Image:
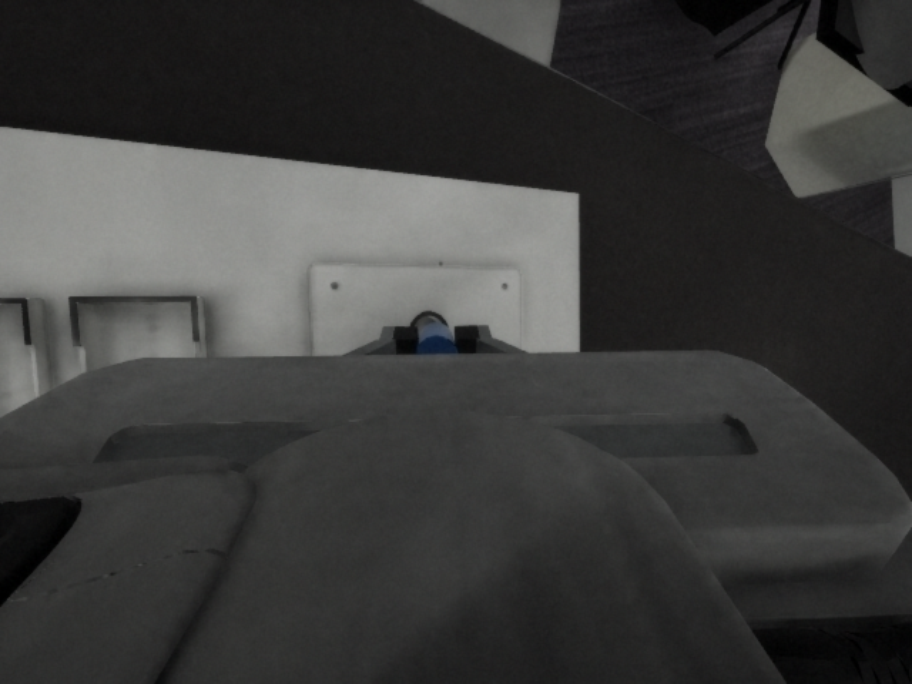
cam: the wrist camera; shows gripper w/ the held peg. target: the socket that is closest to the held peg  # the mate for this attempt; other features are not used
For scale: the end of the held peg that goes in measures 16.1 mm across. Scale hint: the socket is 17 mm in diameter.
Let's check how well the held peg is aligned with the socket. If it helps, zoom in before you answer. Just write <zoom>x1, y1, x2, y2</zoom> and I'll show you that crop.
<zoom>390, 270, 540, 420</zoom>
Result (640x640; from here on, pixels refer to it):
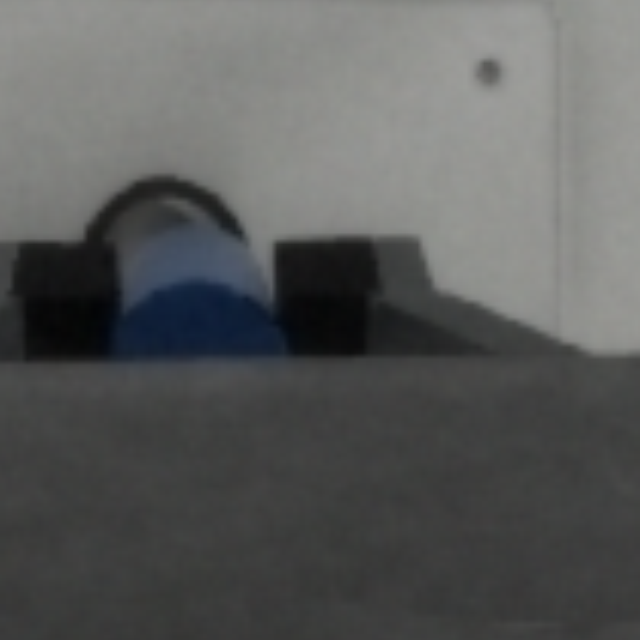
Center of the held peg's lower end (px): (195, 293)
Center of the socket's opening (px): (165, 269)
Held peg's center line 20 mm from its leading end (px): (195, 321)
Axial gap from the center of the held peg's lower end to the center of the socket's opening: 9.7 mm
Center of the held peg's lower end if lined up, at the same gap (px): (195, 272)
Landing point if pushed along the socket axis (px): (165, 289)
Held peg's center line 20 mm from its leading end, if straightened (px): (265, 302)
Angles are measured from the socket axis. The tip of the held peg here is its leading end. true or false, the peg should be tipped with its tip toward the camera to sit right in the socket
true
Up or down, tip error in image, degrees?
Up 8.0°
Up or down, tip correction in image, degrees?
Down 8.0°
